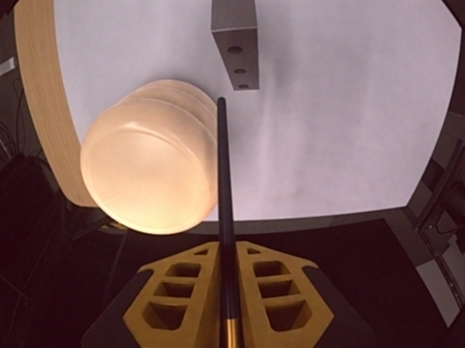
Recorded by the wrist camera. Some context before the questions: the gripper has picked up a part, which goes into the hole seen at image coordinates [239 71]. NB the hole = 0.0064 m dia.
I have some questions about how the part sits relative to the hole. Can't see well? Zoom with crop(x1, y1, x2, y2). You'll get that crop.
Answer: crop(170, 50, 280, 160)
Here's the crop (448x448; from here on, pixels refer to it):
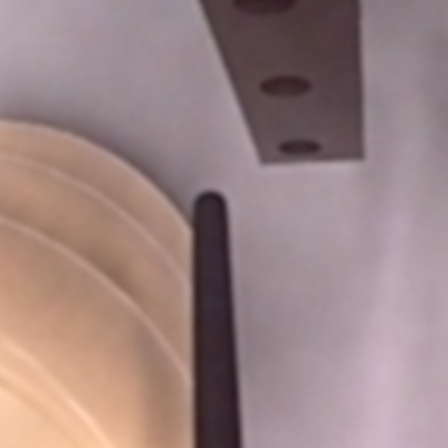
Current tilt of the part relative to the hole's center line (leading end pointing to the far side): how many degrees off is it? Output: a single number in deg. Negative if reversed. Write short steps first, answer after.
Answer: If it were straight, the part would be seen about 71° from end-on
It's seen about 63° from end-on
Its rear end leans 71 - 63 = 8° to the near side, so its leading end points to the far side
Final answer: 8
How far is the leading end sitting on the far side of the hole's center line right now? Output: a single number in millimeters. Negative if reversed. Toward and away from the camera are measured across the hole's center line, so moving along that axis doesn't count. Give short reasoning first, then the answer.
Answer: Leading end at [209, 192], hole at [285, 86]
Gap along the axis ≈ 13.4 mm
Pushed straight in, it lands at [208, 95]
Its miss has a component of 6.6 px to the far side
Scale that way ≈ 3.34 px/mm
Offset = 6.6 / 3.34 = 2.0 mm
Final answer: 2.0
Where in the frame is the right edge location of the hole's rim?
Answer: [311, 86]
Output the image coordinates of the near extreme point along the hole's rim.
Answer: [286, 75]
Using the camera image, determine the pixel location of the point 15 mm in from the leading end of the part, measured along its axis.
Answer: [213, 306]
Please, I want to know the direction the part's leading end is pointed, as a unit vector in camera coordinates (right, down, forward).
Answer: [-0.04, -0.99, 0.11]
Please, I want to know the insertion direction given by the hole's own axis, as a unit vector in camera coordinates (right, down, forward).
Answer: [-0.02, -1.00, -0.04]
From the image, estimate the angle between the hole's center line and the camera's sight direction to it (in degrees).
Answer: 64
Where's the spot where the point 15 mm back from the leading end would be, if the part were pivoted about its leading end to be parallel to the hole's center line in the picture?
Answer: [211, 311]
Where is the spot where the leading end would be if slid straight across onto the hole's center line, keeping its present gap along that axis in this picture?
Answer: [289, 185]
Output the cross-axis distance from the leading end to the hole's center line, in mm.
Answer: 9.7
